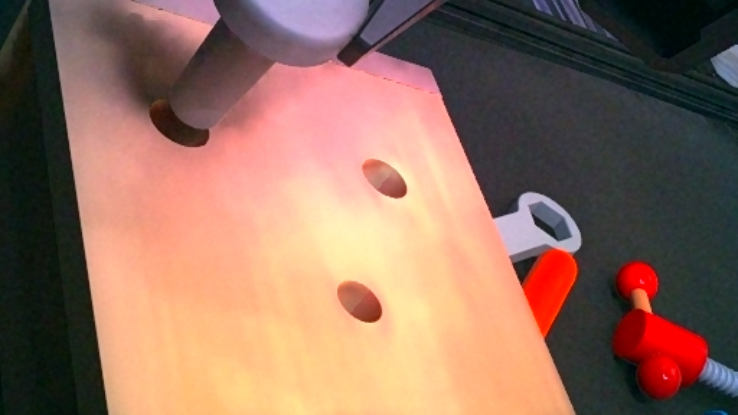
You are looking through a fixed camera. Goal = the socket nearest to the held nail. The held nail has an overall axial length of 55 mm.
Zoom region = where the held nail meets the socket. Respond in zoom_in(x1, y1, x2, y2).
zoom_in(90, 0, 350, 260)
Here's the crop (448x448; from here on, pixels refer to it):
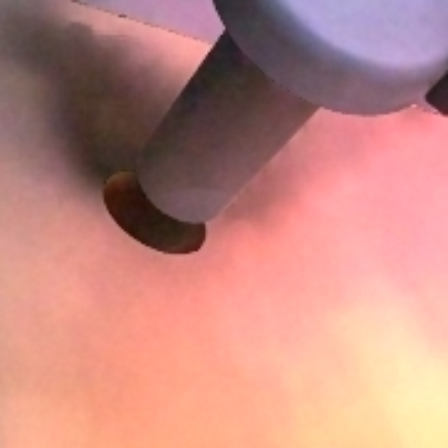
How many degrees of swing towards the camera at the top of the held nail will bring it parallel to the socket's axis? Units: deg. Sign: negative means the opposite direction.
-17
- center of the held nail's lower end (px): (183, 178)
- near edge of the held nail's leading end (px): (160, 212)
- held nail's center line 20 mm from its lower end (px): (243, 104)
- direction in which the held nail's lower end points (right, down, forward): [-0.50, 0.42, 0.76]
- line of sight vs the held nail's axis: 39°
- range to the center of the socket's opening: 30.3 cm
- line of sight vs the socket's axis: 55°
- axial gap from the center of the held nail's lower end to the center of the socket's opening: 7.2 mm
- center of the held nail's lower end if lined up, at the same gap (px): (178, 176)
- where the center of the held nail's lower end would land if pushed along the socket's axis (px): (160, 214)
